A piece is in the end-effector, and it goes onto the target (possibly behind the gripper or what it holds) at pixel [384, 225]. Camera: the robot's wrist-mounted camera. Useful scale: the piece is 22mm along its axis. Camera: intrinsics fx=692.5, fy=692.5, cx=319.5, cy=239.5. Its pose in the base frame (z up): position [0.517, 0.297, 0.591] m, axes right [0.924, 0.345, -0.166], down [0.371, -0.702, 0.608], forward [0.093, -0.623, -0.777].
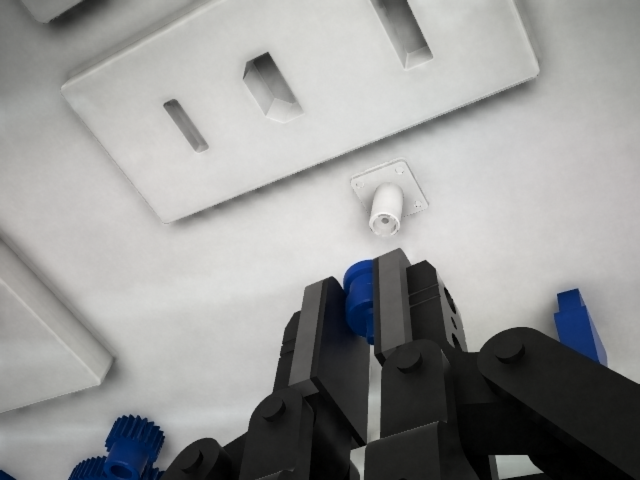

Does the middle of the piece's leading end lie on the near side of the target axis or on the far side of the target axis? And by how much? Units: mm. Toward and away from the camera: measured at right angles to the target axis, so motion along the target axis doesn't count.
4.5 mm to the far side

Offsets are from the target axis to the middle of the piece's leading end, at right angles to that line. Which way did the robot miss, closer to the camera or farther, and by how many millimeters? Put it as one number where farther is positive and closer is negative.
+4.5 mm

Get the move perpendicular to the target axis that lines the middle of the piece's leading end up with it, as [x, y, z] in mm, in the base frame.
[-0.1, 4.6, 0.0]

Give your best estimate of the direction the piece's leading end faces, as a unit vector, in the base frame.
[-0.13, -0.06, -0.99]

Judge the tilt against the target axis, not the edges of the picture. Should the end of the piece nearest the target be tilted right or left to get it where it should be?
right

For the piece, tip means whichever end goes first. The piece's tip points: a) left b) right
a

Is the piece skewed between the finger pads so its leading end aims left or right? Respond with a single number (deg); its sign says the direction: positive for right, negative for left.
0

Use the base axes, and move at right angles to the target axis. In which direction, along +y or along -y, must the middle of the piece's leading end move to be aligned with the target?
+y

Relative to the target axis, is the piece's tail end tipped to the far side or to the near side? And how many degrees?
1° to the near side

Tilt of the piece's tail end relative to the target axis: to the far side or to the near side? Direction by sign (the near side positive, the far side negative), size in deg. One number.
1

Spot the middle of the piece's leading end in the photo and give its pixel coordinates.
(370, 279)

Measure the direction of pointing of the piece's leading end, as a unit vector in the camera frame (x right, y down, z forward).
[0.02, -0.60, 0.80]

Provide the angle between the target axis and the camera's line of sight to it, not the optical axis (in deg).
37

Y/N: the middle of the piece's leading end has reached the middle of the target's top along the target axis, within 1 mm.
No

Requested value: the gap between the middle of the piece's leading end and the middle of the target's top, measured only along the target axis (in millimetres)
17.8

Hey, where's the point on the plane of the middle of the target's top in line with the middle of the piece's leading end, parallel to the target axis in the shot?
(378, 237)
